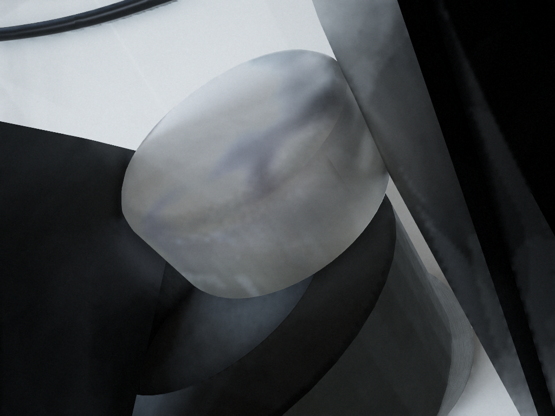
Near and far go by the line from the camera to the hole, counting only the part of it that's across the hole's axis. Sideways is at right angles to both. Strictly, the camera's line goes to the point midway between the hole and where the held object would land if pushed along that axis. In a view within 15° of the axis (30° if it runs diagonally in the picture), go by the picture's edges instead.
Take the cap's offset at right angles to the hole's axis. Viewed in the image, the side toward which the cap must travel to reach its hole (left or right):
Left
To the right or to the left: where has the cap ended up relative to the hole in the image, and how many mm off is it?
To the right, 19.3 mm
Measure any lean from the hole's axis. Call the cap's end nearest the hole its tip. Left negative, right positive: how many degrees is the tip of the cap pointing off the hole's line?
4°
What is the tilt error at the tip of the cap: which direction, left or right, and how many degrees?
Right, 4°
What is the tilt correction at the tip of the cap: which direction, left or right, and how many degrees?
Left, 4°
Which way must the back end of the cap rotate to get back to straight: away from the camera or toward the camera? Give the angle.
Away from the camera, 10°
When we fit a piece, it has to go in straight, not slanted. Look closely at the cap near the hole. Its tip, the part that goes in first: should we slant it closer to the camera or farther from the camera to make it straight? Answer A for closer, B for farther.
A
